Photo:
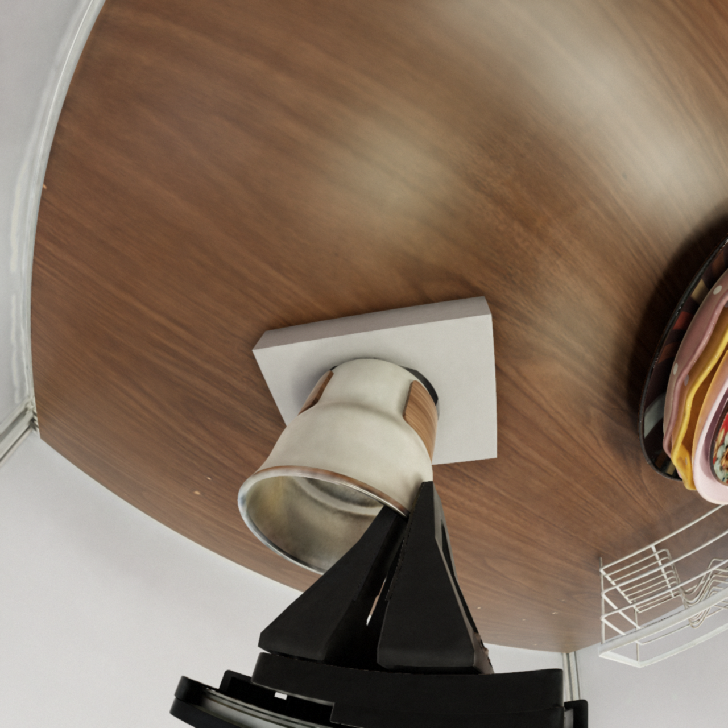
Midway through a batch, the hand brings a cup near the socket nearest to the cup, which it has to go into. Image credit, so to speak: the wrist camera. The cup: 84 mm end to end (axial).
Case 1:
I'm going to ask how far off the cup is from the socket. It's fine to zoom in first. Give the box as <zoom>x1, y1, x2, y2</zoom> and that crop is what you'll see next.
<zoom>180, 230, 490, 540</zoom>
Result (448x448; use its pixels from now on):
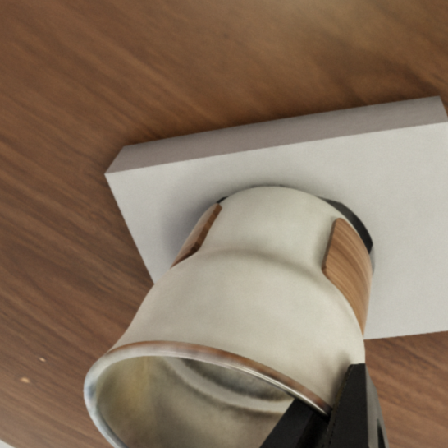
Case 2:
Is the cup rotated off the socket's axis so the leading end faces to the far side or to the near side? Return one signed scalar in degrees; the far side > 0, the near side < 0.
1
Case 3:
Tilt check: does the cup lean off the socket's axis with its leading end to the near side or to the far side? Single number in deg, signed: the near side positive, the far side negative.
-1
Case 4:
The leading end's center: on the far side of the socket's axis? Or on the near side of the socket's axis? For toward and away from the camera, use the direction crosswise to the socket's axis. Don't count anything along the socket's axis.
near side
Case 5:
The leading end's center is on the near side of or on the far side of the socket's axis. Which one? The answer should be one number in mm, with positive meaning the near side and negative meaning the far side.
4.8
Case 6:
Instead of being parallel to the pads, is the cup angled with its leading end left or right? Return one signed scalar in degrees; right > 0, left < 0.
2
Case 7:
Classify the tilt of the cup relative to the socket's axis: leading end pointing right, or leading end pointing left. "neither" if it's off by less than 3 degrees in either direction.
right
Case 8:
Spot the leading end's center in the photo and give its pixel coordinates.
(282, 258)
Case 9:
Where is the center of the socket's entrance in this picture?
(282, 261)
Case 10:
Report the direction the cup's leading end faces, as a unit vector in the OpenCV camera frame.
[0.24, -0.52, 0.82]
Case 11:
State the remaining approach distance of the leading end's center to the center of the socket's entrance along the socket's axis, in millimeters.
3.8 mm
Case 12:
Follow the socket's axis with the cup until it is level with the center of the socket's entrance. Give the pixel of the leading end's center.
(283, 252)
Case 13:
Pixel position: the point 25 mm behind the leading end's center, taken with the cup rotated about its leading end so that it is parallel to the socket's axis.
(275, 305)
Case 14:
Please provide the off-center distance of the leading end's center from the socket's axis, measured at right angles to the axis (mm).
4.9
